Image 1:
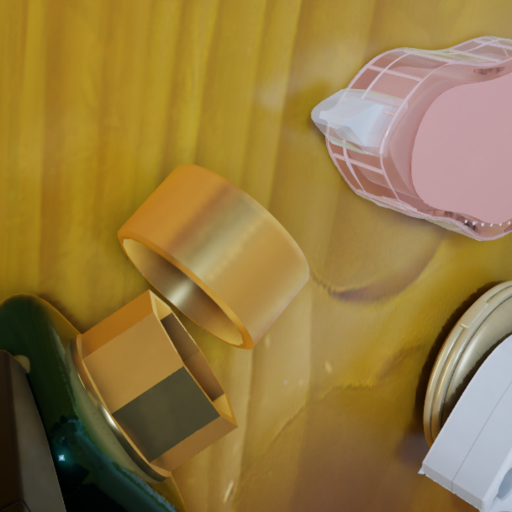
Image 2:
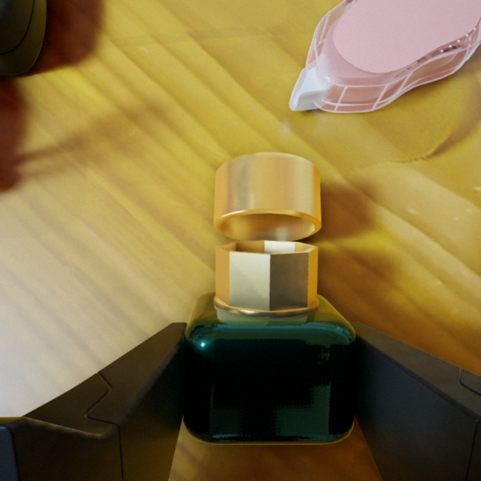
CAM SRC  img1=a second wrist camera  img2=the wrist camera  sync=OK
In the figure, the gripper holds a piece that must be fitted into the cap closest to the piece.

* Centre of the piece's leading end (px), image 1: [194, 355]
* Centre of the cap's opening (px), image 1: [181, 292]
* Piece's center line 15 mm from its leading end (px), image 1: [117, 409]
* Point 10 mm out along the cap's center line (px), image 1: [143, 336]
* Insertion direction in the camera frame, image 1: [0.64, -0.71, 0.28]
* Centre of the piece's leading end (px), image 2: [266, 245]
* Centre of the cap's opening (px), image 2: [266, 229]
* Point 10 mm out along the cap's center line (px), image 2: [266, 263]
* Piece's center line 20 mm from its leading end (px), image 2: [265, 323]
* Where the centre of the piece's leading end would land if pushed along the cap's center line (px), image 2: [267, 214]
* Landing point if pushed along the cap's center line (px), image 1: [227, 317]
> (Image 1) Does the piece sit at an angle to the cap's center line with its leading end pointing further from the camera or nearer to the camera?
Nearer
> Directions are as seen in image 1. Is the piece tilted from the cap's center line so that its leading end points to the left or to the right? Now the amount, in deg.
15 degrees right
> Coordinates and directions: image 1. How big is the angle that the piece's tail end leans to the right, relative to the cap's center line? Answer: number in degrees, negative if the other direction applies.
-15
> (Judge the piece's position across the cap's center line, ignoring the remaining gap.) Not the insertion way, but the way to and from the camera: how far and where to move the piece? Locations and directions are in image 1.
9.5 mm farther from the camera
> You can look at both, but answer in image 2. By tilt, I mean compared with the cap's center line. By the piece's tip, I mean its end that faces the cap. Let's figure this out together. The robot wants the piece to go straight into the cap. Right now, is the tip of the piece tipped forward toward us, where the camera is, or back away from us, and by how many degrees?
Forward toward us, 22 degrees.
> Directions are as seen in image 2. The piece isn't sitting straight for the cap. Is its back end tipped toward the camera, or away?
Away
